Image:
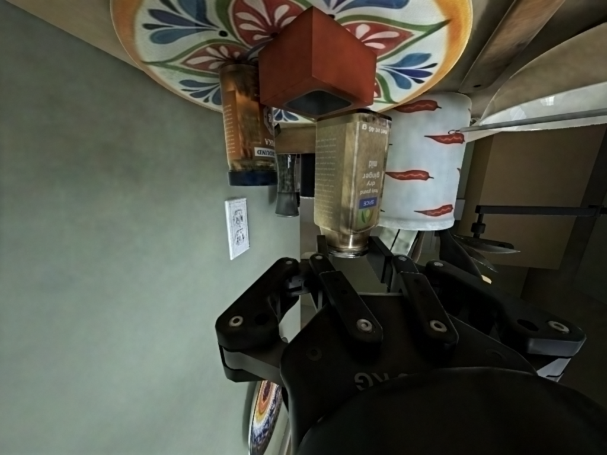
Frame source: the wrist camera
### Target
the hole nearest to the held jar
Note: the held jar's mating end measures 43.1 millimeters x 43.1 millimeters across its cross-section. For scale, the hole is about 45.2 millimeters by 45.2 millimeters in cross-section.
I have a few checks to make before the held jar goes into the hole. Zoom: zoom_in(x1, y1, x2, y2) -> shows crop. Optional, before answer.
zoom_in(210, 0, 570, 360)
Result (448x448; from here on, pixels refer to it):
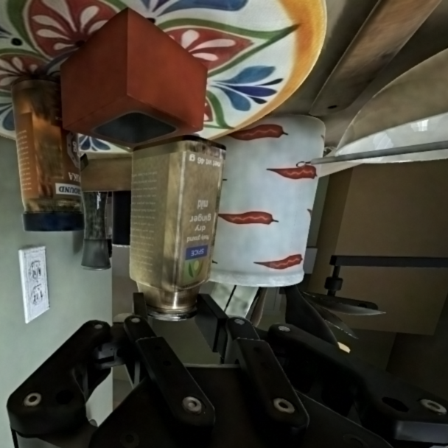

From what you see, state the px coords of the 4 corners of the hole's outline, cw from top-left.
[89, 131], [135, 110], [180, 129], [133, 144]

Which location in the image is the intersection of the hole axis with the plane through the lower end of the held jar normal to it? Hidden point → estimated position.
[133, 159]

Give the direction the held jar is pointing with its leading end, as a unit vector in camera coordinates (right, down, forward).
[0.01, -0.95, -0.30]

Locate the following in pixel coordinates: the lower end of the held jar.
[178, 146]

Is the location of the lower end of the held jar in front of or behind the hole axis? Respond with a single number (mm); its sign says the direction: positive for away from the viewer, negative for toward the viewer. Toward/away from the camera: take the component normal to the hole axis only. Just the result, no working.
-28.6

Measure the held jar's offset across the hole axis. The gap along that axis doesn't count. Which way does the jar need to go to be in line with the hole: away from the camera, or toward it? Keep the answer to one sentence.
It needs to go away from the camera.

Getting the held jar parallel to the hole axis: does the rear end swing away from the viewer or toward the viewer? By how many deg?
Toward, 4 degrees

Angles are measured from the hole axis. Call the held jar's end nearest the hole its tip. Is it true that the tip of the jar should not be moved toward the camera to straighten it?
Yes

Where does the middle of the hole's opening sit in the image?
[134, 130]

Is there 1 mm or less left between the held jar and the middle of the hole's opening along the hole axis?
No

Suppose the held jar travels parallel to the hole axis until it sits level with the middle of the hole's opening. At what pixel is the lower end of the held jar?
[181, 109]

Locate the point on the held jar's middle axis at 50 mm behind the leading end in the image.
[172, 231]

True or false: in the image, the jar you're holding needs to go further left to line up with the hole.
True

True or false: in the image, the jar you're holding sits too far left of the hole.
False

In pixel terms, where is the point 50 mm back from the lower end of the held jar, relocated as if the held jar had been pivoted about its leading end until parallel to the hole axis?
[173, 232]
